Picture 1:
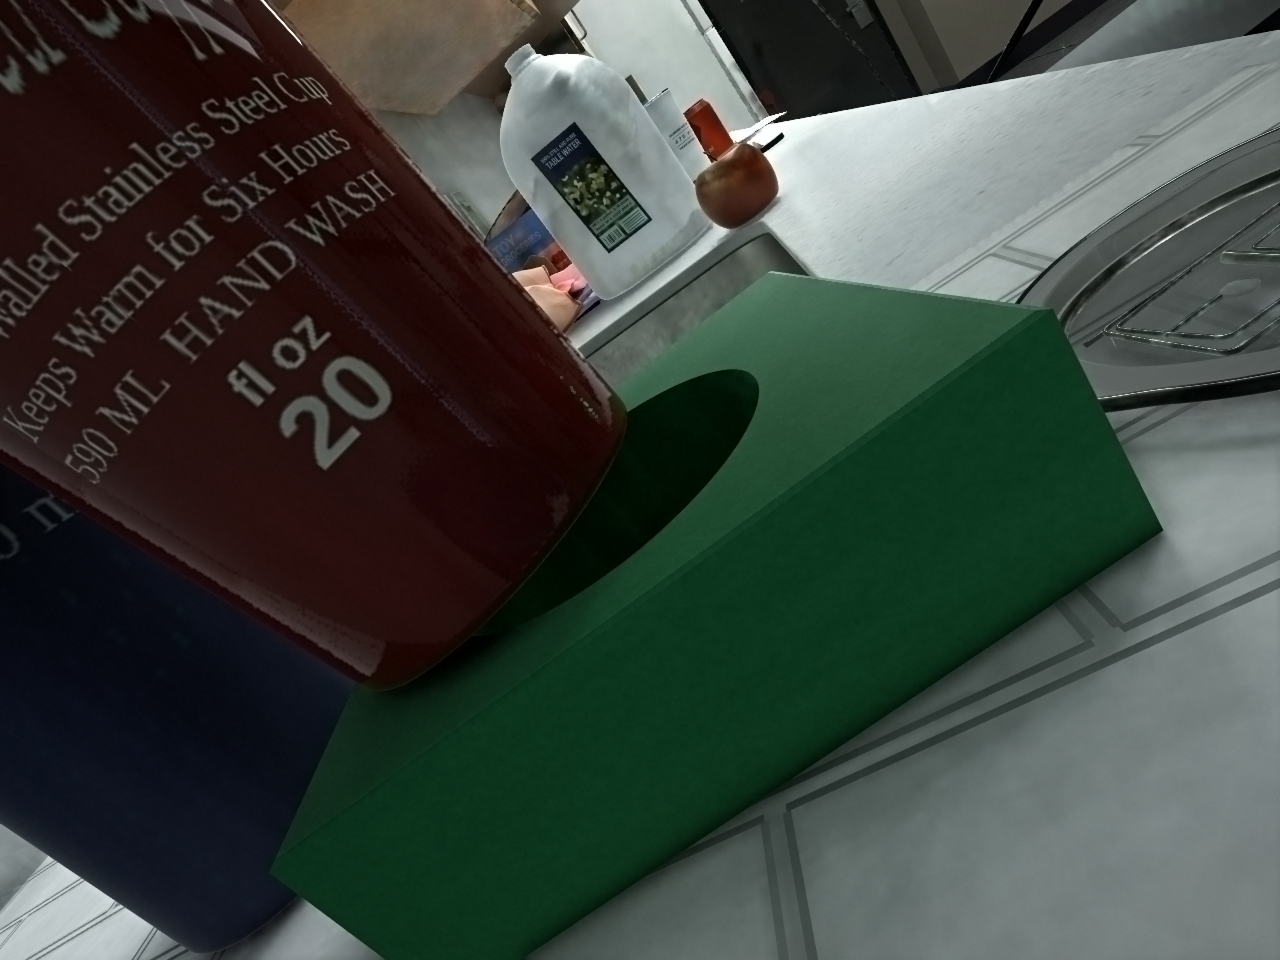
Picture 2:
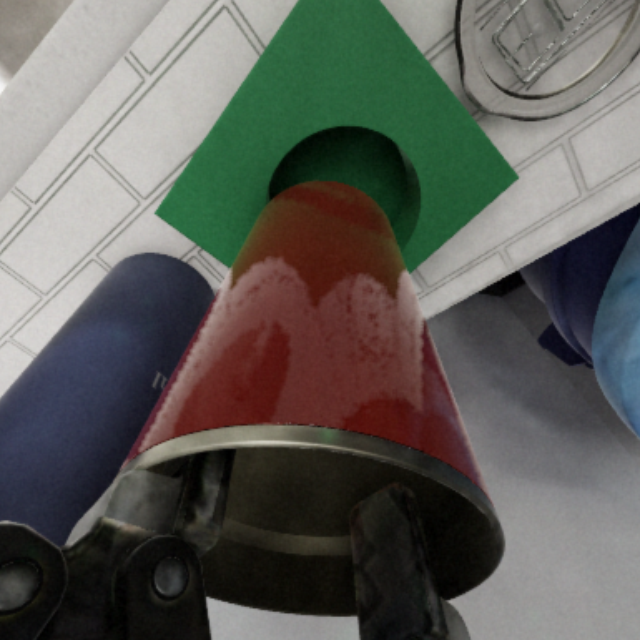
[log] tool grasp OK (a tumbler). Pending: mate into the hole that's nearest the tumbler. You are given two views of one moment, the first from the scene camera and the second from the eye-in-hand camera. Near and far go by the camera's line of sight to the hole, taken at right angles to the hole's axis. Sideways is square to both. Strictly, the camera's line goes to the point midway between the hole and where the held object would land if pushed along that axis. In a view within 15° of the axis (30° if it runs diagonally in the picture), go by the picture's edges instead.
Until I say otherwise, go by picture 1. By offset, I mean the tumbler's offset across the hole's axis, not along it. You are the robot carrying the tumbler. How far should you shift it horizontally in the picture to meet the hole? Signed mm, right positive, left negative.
+19.8 mm
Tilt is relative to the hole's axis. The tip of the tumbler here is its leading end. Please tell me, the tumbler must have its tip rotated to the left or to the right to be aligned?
To the left.
